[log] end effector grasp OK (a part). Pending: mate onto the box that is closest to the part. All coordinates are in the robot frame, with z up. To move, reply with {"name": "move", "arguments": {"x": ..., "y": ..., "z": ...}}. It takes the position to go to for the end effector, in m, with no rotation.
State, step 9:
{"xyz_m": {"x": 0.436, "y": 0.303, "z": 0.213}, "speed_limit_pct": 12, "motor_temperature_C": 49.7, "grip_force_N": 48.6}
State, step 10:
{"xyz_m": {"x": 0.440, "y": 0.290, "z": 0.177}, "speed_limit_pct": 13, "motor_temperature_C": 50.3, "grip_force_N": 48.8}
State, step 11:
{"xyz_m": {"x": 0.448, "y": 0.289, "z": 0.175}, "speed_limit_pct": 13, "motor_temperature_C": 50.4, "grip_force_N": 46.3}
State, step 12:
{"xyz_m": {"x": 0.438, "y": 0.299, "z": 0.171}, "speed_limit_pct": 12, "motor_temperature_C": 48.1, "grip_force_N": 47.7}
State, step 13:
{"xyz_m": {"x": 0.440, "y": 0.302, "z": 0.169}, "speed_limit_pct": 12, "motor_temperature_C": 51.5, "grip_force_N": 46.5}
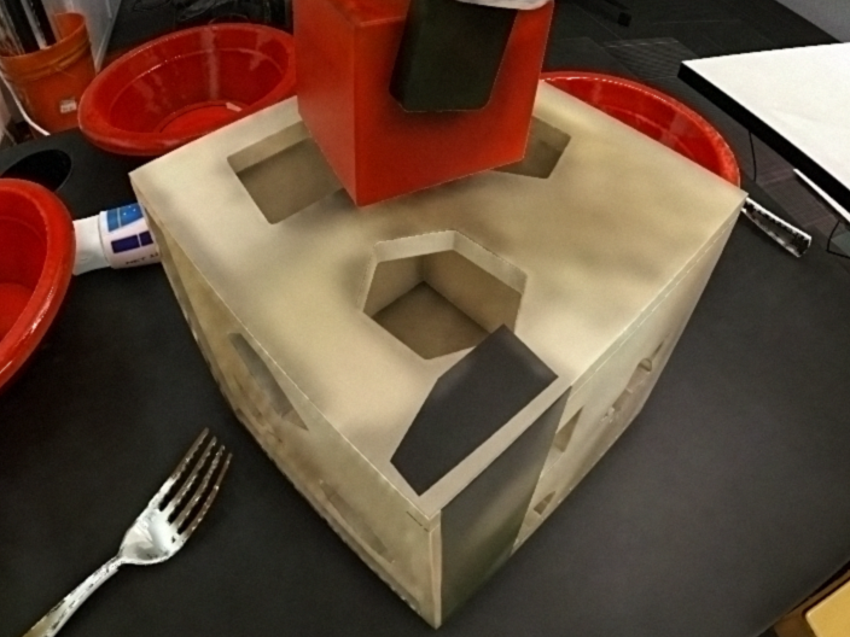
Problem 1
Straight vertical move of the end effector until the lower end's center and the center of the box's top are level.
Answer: {"name": "move", "arguments": {"x": 0.440, "y": 0.302, "z": 0.154}}
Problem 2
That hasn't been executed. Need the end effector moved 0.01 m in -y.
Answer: {"name": "move", "arguments": {"x": 0.440, "y": 0.292, "z": 0.169}}
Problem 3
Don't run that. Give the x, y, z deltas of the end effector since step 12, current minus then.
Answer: {"x": 0.002, "y": 0.003, "z": -0.002}
